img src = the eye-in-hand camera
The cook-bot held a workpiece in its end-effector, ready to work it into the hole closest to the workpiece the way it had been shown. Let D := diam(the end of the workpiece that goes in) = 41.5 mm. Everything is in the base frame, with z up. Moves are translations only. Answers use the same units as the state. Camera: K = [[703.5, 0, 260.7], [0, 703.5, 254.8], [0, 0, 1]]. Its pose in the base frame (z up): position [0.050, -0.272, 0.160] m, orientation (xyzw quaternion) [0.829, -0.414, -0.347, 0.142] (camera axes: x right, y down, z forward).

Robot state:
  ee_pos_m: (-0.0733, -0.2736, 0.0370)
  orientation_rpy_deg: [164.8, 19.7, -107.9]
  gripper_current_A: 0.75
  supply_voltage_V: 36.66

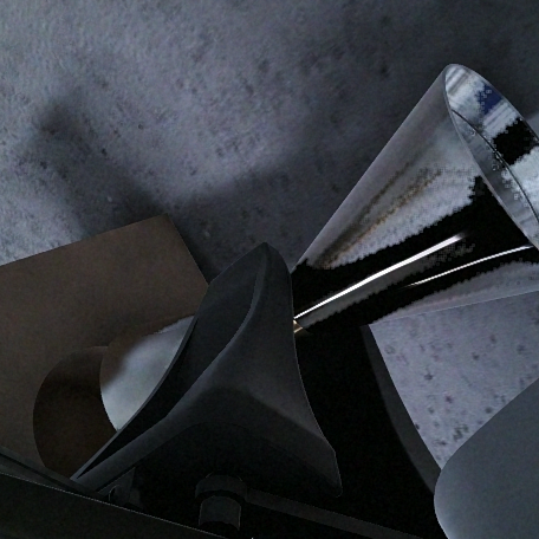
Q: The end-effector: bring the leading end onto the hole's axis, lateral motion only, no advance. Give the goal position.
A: (-0.0723, -0.2692, 0.0517)
